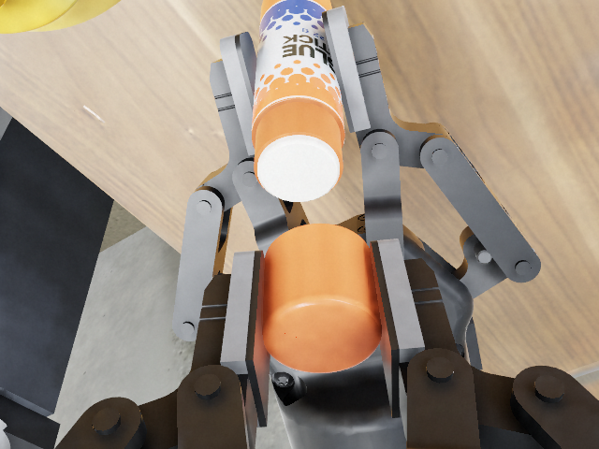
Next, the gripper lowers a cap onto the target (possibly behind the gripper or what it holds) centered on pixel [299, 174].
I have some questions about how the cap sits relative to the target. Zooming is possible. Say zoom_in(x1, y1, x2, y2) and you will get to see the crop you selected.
zoom_in(130, 60, 500, 430)
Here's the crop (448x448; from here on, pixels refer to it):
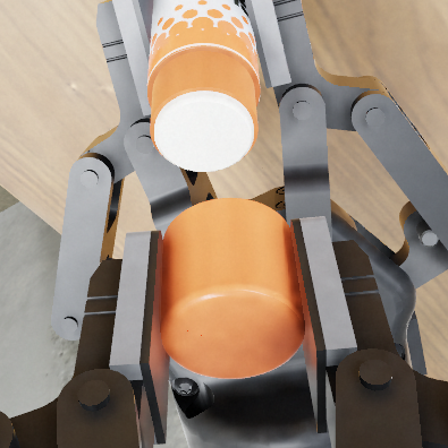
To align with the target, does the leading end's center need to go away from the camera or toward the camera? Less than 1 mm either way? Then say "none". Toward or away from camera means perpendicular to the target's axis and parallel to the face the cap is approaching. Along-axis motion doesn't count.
Toward
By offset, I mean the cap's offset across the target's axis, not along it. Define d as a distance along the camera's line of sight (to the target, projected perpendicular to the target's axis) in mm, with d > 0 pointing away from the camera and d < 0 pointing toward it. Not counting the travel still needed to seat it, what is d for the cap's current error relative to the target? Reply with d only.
8
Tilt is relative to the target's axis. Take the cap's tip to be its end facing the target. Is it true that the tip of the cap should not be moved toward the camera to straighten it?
No
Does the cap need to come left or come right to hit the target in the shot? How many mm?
Left, 4 mm
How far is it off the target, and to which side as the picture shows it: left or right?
4 mm to the right
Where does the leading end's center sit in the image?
(227, 245)
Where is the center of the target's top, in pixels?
(204, 138)
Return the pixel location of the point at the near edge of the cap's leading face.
(226, 197)
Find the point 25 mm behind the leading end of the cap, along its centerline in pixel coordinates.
(233, 341)
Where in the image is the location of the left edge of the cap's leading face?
(162, 248)
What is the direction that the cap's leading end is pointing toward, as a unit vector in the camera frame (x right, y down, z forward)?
[-0.02, -0.66, 0.75]
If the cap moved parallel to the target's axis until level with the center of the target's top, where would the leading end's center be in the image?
(223, 163)
